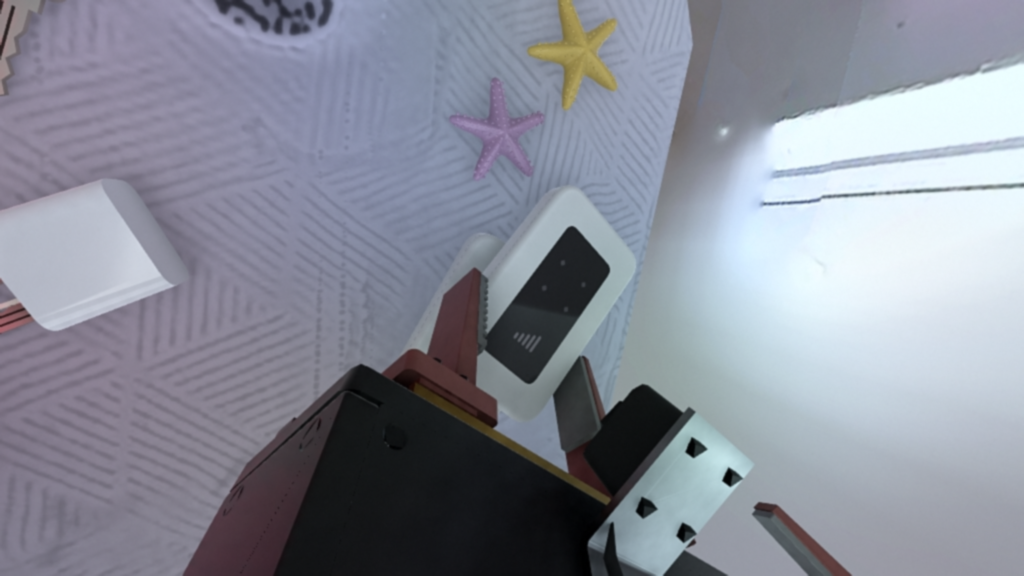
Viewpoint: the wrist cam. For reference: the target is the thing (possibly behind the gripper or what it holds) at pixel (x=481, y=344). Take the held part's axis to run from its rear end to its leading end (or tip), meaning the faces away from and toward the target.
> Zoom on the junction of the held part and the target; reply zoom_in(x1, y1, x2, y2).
zoom_in(190, 26, 740, 576)
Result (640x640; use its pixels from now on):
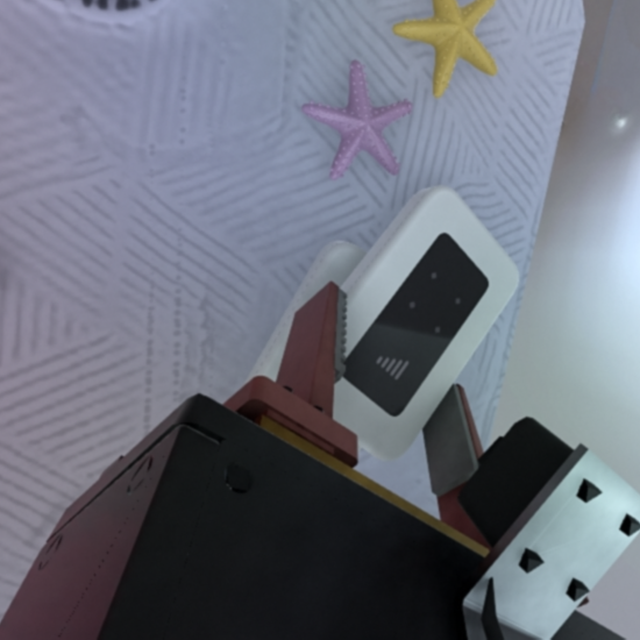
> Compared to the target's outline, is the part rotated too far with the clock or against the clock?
with
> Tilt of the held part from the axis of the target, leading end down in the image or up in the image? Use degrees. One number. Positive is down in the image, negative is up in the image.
+6
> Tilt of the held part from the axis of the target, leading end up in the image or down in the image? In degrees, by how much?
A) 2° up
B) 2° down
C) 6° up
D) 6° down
D
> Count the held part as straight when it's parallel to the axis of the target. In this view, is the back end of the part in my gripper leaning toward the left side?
No
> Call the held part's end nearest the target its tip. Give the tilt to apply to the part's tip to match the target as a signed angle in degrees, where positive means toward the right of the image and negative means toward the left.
+6°
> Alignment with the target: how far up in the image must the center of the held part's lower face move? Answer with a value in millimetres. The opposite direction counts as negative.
-22.6
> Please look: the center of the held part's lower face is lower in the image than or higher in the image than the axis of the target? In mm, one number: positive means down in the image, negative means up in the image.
-22.6
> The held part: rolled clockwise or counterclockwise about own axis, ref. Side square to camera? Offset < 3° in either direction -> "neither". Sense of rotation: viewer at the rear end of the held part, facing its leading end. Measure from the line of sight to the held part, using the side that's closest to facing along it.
clockwise
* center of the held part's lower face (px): x=400, y=319
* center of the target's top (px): x=339, y=370
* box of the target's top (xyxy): [218, 235, 446, 490]
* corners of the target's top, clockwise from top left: x=339, y=235, x=446, y=302, x=339, y=490, x=218, y=447
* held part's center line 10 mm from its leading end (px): x=414, y=322
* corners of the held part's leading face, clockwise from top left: x=423, y=180, x=504, y=275, x=378, y=457, x=268, y=376
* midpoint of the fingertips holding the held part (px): x=384, y=354
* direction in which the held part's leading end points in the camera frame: [-0.46, -0.09, 0.88]
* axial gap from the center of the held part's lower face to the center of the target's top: 12.4 mm
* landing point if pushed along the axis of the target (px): x=388, y=312
